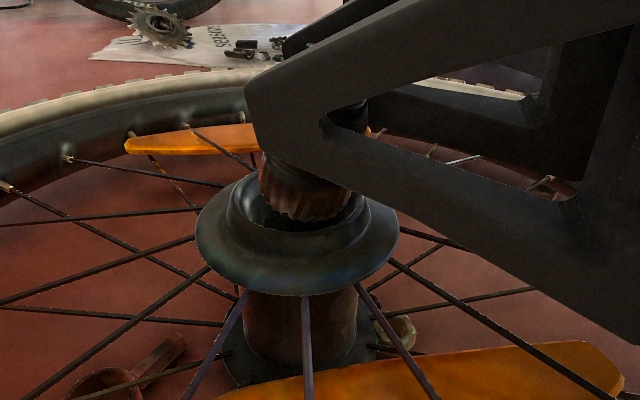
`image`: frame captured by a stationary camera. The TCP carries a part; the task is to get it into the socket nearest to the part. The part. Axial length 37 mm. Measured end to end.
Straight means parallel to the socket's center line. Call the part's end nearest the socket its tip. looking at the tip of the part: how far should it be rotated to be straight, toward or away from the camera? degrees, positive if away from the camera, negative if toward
-10°

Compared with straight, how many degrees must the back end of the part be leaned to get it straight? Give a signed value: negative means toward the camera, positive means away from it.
+10°

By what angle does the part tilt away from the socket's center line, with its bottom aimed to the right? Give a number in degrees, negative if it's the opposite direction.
-10

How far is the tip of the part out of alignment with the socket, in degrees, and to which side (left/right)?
10 degrees, left

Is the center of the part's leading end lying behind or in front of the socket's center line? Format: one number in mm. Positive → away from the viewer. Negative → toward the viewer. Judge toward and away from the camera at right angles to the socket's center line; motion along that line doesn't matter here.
-6.6

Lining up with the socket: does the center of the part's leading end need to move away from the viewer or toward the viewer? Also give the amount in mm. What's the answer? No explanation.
6.6 mm away

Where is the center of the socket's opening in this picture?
(298, 192)

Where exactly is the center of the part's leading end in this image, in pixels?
(303, 193)

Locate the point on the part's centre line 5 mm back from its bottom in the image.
(306, 179)

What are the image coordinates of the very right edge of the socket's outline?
(358, 191)

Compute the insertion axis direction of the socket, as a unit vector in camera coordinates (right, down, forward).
[-0.02, 0.83, 0.56]

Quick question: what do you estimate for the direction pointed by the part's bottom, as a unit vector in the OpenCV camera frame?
[-0.20, 0.71, 0.68]

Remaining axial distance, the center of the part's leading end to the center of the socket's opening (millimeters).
4.1 mm

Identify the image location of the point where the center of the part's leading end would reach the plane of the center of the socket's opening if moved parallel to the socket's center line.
(303, 205)
